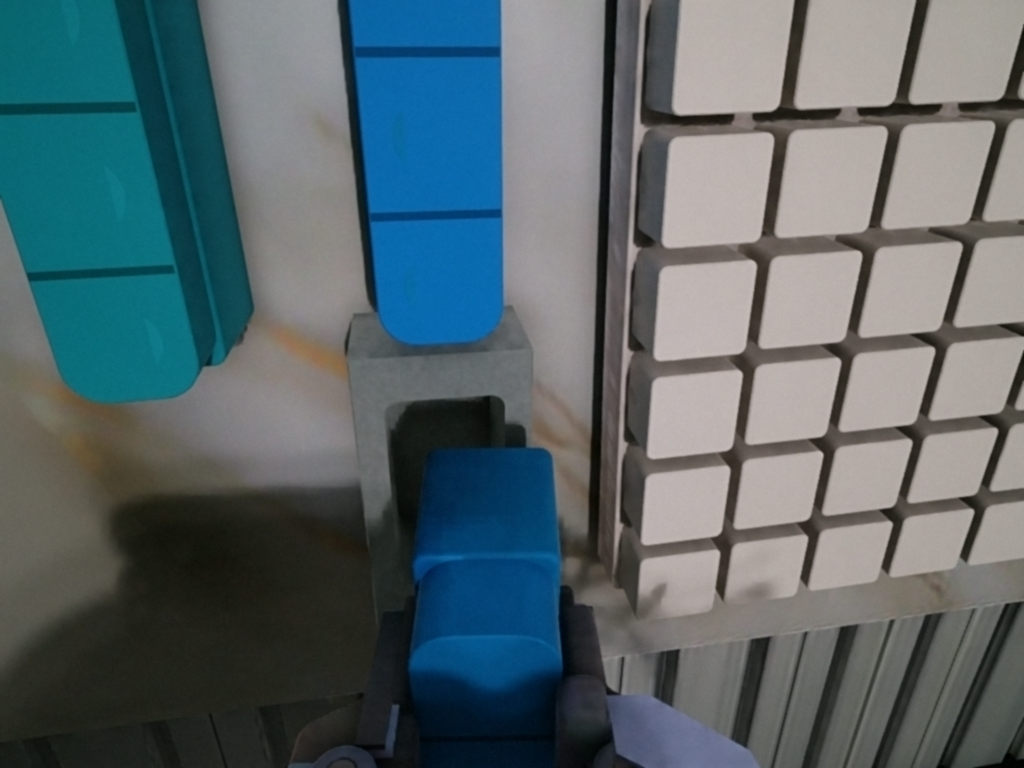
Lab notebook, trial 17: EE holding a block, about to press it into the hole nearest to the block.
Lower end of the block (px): [491, 542]
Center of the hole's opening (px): [449, 495]
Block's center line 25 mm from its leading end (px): [490, 614]
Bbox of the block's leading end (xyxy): [424, 446, 553, 623]
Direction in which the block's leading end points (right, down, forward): [-0.01, -0.50, 0.86]
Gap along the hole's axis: 0.0215 m
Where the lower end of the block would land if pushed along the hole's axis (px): [481, 497]
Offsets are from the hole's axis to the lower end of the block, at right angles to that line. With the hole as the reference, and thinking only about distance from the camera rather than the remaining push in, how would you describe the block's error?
Further from the camera than the target
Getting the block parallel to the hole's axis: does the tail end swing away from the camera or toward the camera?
Toward
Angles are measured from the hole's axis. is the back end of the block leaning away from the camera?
yes
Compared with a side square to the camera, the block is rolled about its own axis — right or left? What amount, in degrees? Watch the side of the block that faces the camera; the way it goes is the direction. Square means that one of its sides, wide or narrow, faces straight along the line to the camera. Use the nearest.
Left, 2°
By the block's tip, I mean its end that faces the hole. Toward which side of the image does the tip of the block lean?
Right
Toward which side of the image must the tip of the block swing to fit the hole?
Left
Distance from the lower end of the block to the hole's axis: 0.0100 m
